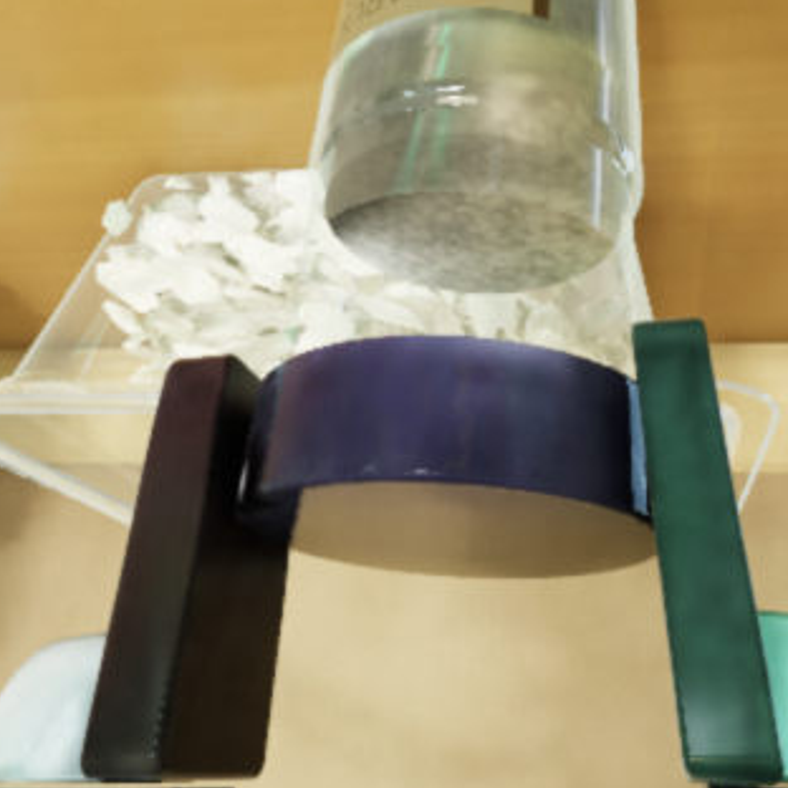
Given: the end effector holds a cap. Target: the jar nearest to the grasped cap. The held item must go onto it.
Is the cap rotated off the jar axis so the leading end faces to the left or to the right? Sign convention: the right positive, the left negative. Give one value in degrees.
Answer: 0

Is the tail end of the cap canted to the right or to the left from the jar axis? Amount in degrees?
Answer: 0 degrees

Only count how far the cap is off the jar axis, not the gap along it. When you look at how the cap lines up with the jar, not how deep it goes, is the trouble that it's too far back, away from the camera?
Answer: Yes

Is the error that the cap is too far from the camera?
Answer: Yes

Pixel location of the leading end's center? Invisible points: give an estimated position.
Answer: (460, 416)

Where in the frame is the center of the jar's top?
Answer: (472, 225)

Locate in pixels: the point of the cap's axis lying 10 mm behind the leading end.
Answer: (454, 509)

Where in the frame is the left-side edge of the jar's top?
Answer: (323, 213)

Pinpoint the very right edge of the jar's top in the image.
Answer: (620, 236)

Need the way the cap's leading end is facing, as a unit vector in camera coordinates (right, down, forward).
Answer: [0.05, -0.83, 0.55]

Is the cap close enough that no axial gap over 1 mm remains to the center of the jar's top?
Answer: no

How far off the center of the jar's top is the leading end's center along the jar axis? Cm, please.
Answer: 2.33 cm

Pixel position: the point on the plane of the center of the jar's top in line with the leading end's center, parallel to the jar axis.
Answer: (475, 237)

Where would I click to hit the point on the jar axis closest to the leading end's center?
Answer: (457, 407)
